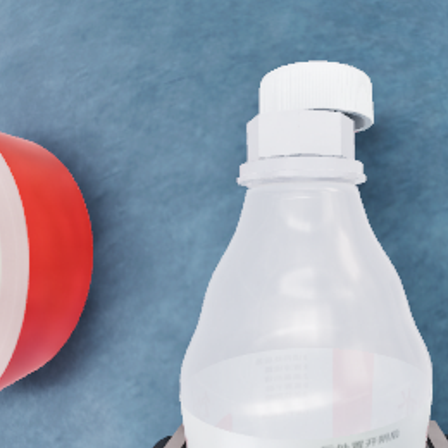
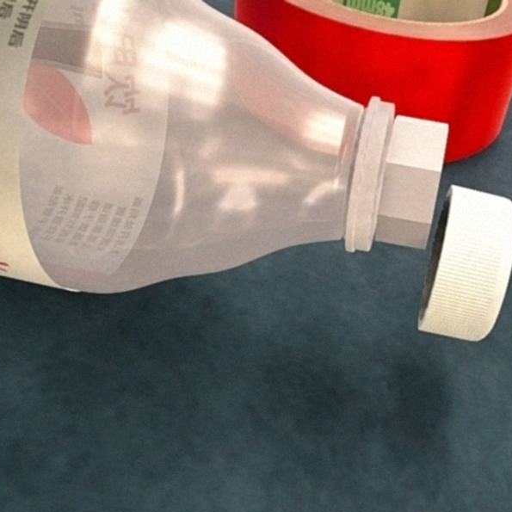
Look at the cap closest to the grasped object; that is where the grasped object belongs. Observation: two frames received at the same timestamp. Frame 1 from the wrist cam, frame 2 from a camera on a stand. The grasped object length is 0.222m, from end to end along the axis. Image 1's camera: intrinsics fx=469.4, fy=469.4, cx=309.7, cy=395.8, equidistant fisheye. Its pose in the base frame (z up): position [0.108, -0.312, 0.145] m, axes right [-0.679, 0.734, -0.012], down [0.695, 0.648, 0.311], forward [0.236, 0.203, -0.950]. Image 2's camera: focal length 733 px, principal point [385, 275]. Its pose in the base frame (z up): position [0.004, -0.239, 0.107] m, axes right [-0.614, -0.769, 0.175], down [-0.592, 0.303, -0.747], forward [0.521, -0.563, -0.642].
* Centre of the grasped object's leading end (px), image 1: [300, 120]
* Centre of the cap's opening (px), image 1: [316, 123]
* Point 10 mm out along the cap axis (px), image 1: [317, 156]
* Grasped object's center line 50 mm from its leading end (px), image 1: [303, 312]
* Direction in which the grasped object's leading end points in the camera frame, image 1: [-0.02, -0.93, -0.37]
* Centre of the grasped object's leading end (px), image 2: [437, 186]
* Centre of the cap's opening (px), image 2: [434, 257]
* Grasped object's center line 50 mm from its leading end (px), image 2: [199, 145]
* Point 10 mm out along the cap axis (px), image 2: [389, 247]
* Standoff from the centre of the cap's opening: 3 mm
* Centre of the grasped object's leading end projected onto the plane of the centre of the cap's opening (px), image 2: [452, 189]
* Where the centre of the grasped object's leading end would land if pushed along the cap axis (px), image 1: [300, 109]

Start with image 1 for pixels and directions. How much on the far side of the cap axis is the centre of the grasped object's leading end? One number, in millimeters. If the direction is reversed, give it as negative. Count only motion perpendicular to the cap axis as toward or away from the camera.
-15

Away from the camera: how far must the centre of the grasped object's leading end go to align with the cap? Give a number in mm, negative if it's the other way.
+15

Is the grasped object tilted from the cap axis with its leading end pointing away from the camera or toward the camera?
Toward

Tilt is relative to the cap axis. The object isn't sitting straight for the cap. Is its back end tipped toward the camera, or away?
Away

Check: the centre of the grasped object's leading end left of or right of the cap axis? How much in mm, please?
Left, 4 mm

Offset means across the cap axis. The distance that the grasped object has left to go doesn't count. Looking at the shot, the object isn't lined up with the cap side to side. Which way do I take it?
Right
